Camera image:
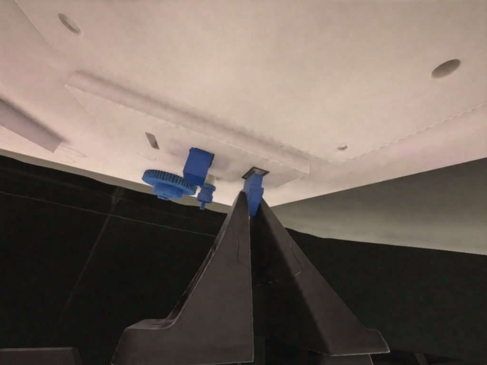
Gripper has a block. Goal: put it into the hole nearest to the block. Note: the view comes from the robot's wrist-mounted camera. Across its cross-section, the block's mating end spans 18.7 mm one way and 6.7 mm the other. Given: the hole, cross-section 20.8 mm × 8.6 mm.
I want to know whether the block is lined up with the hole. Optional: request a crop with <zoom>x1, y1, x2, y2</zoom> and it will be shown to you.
<zoom>220, 140, 320, 240</zoom>
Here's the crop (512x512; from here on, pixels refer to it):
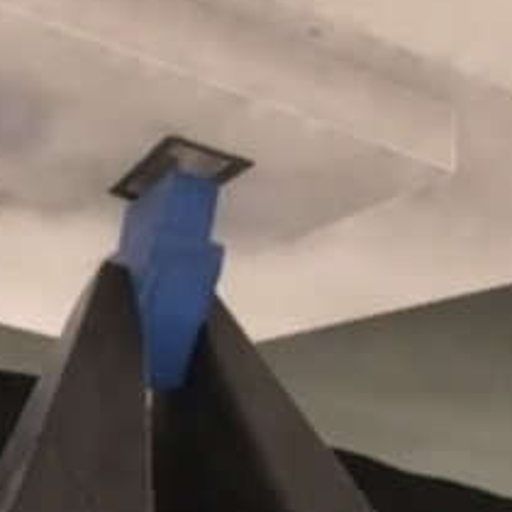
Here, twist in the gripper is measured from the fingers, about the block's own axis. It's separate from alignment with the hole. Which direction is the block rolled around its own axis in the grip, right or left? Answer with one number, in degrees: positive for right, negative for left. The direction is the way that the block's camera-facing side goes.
0
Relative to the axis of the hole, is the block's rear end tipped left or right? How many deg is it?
0°
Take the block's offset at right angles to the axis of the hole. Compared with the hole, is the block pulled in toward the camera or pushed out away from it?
Pushed out
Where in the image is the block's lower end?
[169, 195]
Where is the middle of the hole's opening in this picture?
[174, 179]
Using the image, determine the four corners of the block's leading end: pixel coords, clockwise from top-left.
[125, 207], [175, 168], [220, 183], [164, 219]
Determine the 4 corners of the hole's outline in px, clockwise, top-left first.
[119, 193], [176, 142], [238, 163], [171, 209]
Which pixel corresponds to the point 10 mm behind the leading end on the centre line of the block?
[157, 262]
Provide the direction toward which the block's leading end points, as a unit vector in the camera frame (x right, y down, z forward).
[0.19, -0.92, 0.33]
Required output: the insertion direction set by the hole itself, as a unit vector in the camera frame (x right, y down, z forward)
[0.18, -0.92, 0.34]
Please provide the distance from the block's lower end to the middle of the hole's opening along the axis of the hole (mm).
1
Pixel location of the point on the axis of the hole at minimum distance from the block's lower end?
[173, 184]
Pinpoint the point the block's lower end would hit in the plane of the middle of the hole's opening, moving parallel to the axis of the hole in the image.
[170, 191]
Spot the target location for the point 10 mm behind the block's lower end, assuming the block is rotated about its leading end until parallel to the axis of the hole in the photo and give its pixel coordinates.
[158, 262]
